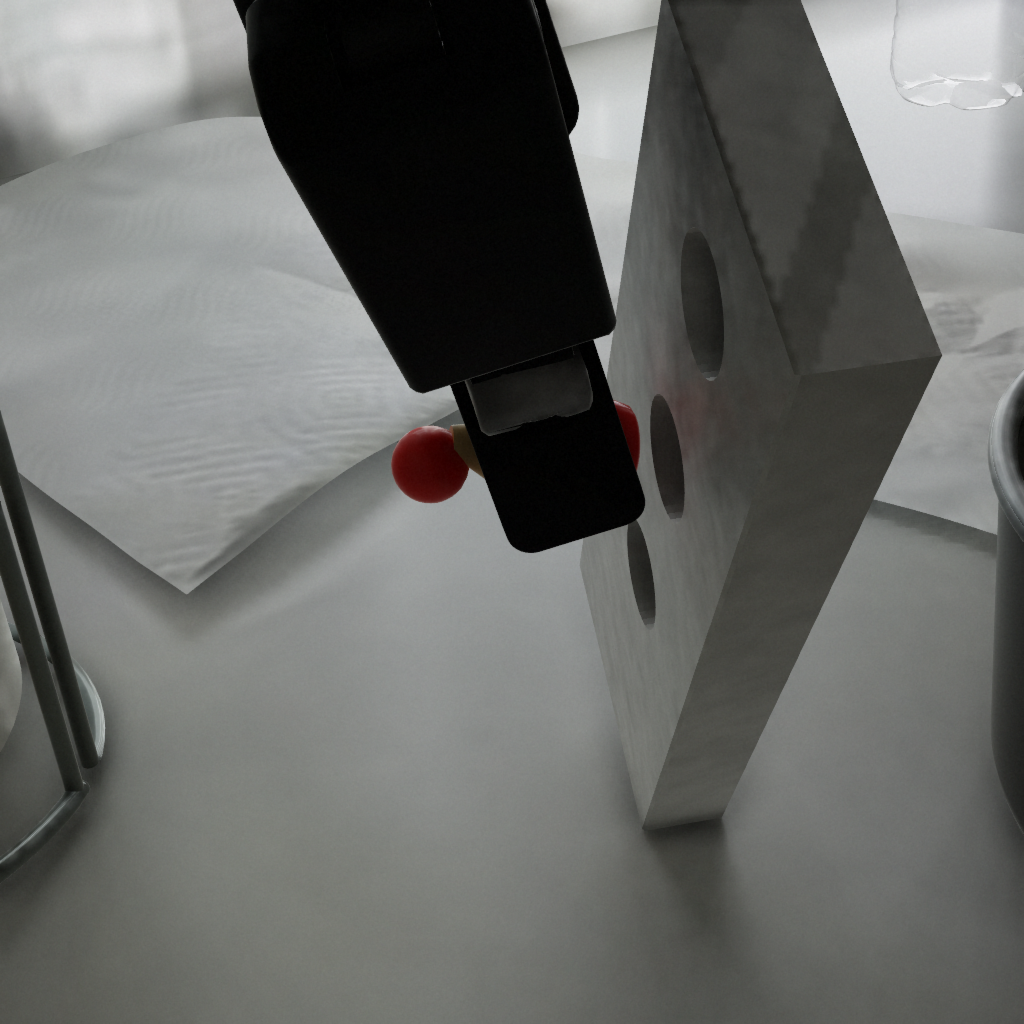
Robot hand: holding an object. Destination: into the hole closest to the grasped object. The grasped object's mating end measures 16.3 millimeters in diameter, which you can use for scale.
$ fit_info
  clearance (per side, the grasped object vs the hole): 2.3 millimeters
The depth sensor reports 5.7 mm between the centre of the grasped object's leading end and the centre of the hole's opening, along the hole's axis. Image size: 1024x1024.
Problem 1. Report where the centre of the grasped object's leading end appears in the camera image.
(631, 444)
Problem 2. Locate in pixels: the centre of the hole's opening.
(666, 458)
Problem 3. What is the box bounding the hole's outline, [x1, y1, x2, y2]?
[650, 393, 684, 523]
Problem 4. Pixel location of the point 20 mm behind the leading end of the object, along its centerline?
(507, 445)
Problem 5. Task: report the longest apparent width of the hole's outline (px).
130
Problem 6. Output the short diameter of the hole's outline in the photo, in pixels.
29
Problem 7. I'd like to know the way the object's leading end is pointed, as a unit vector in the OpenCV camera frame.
[0.98, -0.01, 0.19]
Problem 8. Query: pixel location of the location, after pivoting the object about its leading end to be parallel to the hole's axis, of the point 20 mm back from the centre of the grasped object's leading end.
(507, 463)
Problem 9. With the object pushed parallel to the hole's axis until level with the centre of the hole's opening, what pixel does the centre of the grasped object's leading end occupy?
(666, 439)
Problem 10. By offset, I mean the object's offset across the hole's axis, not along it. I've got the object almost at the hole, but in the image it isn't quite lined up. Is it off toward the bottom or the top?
top
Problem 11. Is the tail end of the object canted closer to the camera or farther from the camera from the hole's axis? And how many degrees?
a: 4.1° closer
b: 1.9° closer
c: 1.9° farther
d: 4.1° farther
a
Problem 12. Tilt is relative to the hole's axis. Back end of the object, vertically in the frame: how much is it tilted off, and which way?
8.0°, up
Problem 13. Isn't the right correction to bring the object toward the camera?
No
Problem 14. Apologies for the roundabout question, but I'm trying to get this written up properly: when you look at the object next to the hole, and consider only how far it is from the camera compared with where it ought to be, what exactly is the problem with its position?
It's too close to the camera
